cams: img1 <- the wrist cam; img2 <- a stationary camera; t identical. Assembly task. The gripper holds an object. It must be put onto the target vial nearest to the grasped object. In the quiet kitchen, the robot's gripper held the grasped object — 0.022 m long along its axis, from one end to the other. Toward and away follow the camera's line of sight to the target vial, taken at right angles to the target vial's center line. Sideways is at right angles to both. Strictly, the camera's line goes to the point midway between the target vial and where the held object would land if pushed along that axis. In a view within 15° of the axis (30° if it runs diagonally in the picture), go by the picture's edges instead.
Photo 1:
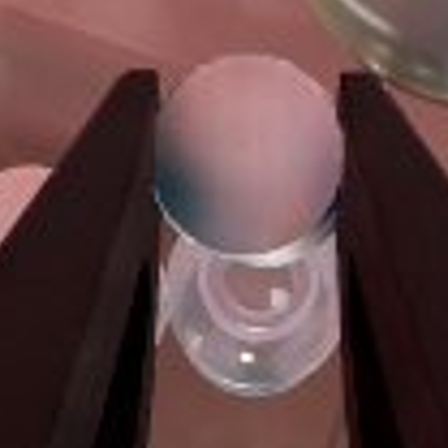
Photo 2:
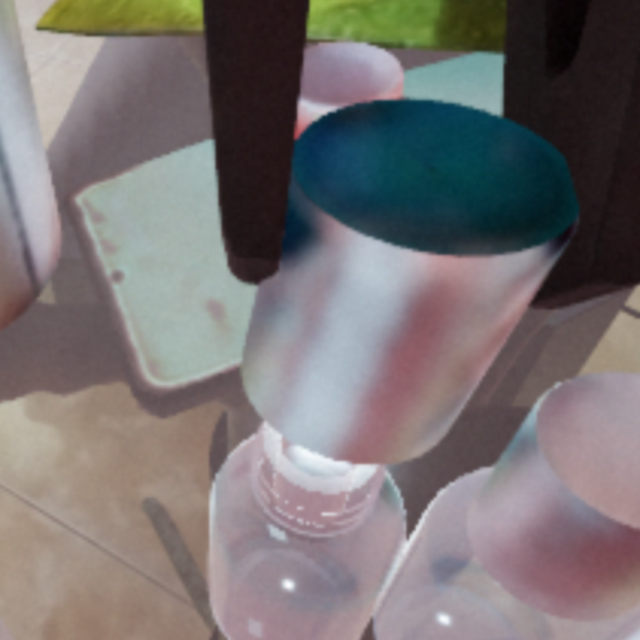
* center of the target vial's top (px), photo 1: x=259, y=271
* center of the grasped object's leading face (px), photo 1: x=265, y=177
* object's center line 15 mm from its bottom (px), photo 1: x=252, y=161
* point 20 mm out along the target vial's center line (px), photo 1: x=261, y=248
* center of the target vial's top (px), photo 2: x=320, y=443
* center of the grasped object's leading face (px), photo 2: x=343, y=379
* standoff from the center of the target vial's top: 22.1 mm
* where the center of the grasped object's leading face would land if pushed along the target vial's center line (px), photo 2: x=314, y=495
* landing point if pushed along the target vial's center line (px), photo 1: x=262, y=212
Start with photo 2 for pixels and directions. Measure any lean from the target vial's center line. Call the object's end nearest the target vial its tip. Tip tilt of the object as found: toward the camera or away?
As found, the tip is tilted 5° toward the camera.
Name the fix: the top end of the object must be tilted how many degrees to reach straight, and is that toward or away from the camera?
5 degrees toward the camera
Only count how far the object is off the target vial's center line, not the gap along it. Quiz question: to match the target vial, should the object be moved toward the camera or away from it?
Away from it
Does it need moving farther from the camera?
Yes.
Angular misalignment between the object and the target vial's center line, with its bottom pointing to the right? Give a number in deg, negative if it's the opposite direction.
-5
